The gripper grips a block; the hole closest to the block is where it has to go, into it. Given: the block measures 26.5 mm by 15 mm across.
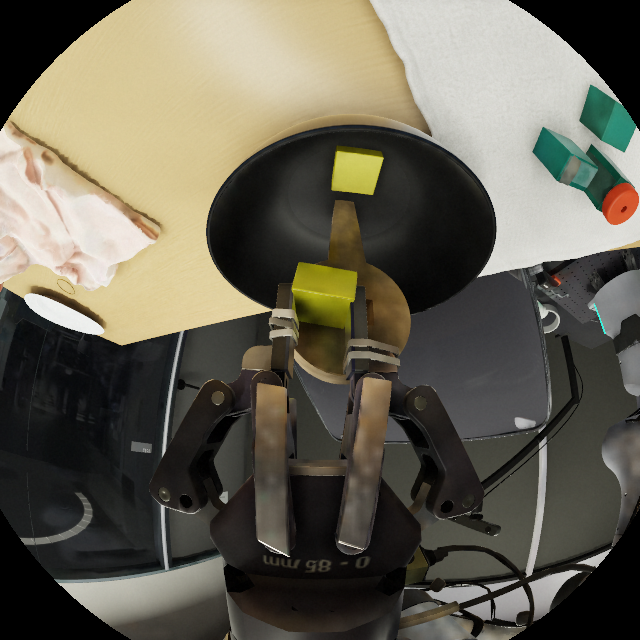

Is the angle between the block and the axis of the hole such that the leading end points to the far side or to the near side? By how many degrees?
near side, 2 deg

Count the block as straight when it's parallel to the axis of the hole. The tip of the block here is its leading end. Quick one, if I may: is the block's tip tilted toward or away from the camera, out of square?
Toward

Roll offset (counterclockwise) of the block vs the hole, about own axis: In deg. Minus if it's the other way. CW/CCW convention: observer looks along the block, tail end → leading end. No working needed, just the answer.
-8

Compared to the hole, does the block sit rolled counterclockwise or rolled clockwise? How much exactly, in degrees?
clockwise, 8 deg

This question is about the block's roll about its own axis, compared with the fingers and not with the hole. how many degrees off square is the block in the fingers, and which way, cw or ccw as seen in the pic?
8° cw

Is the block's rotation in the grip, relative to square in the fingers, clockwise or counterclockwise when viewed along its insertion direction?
Clockwise

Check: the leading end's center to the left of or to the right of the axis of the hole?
left

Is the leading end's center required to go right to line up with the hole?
yes

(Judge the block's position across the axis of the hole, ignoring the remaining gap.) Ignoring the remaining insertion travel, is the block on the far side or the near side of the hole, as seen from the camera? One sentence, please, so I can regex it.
It is on the near side.
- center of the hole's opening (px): [349, 310]
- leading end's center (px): [320, 312]
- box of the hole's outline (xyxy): [323, 296, 374, 325]
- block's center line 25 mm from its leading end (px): [324, 285]
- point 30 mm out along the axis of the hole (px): [361, 280]
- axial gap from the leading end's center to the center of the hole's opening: 2.0 mm
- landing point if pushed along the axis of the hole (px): [320, 313]
